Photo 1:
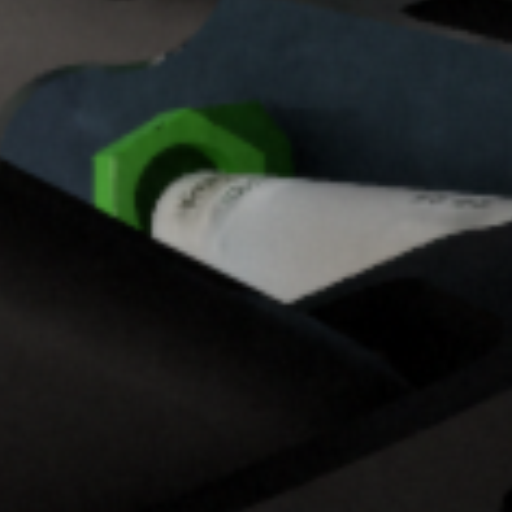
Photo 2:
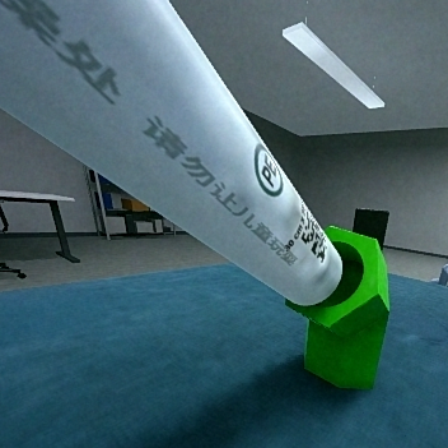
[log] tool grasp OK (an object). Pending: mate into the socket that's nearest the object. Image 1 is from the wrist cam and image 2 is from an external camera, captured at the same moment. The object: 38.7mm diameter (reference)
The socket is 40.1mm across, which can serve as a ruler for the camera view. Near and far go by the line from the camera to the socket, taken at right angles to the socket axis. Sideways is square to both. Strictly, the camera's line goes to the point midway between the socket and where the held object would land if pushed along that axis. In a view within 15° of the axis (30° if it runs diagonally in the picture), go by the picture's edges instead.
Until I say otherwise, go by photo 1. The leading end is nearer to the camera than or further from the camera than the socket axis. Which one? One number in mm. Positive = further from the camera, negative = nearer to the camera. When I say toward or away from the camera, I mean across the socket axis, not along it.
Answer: 6.7

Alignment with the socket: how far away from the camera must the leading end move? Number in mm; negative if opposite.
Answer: -6.7

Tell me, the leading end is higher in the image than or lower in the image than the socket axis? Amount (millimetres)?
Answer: Lower, 8.4 mm

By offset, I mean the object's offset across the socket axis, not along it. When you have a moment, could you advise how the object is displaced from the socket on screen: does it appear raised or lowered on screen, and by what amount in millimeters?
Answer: Lowered, 8.4 mm
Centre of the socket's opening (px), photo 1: x=191, y=200
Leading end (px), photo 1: x=205, y=227
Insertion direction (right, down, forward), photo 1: [-0.30, -0.06, 0.95]
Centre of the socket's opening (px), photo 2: x=328, y=273
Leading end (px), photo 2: x=311, y=274
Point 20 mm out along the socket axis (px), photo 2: x=314, y=256
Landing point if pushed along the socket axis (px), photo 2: x=311, y=274
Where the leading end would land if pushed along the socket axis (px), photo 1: x=204, y=227
